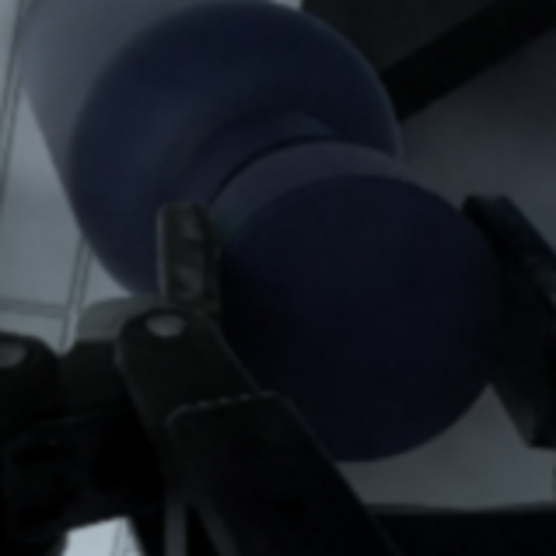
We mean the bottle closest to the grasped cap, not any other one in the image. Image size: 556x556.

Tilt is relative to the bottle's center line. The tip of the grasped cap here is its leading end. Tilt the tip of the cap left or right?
Left

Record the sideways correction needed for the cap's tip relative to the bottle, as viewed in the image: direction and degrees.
Left, 10°

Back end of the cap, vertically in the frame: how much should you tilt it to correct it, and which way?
3°, down

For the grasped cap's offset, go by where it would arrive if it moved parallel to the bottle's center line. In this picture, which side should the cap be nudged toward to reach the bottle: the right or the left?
It should be nudged toward the right.

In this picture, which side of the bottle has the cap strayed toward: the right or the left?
It has strayed toward the left.

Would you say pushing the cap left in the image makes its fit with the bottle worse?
Yes
